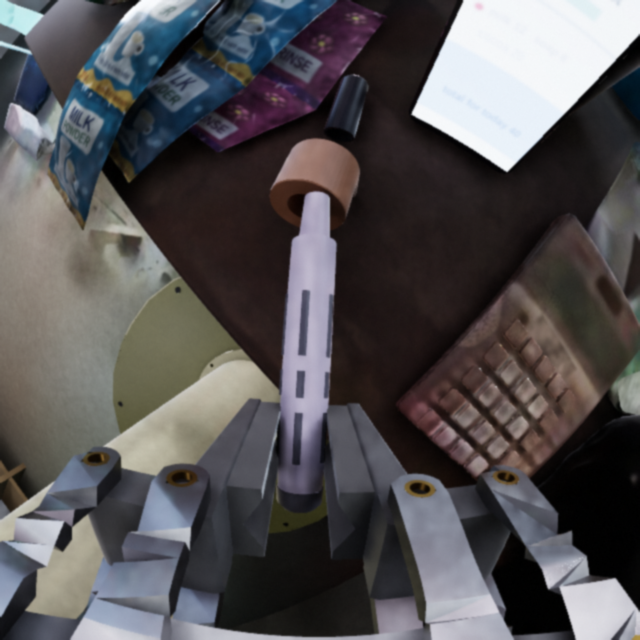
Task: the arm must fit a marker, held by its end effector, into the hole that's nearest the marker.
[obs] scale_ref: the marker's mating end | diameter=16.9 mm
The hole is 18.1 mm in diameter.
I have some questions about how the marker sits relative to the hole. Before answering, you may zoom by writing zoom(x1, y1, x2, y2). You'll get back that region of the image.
zoom(160, 120, 440, 400)
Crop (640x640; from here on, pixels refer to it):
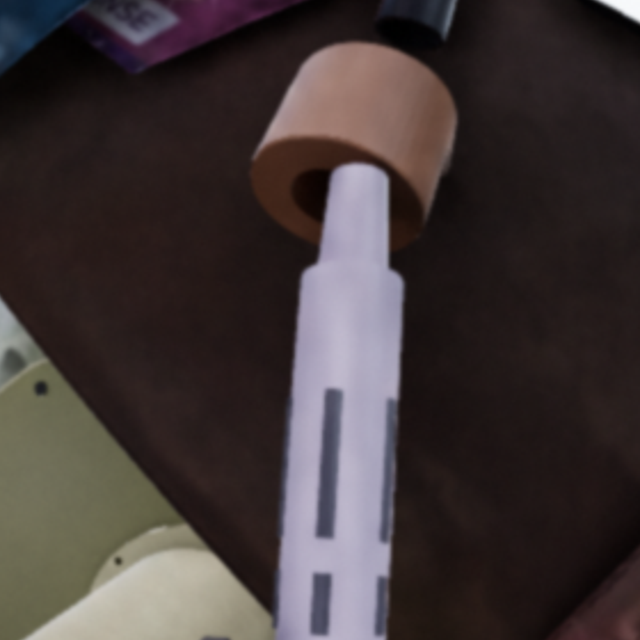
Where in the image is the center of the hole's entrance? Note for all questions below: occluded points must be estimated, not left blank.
(335, 200)
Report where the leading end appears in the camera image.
(359, 178)
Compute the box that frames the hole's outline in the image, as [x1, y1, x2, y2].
[290, 168, 381, 230]
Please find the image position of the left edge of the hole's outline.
(290, 184)
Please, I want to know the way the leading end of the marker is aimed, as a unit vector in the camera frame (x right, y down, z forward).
[0.06, -0.99, 0.15]
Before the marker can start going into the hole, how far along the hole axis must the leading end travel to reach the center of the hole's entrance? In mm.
2 mm
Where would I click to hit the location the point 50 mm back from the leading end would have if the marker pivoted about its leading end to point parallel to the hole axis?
(263, 432)
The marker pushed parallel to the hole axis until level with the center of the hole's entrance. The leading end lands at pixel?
(362, 170)
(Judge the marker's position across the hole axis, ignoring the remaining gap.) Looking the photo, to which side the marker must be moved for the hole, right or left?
Left
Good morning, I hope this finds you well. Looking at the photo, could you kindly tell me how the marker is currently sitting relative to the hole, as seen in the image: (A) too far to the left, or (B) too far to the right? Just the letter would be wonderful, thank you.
B
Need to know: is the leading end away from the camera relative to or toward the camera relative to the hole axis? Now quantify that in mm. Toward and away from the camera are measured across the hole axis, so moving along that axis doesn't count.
Toward, 12 mm
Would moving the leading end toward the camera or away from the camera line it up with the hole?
Away
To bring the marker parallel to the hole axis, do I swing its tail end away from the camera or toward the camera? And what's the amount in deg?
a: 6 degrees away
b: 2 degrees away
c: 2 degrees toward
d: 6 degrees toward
d
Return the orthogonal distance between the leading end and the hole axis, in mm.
12 mm
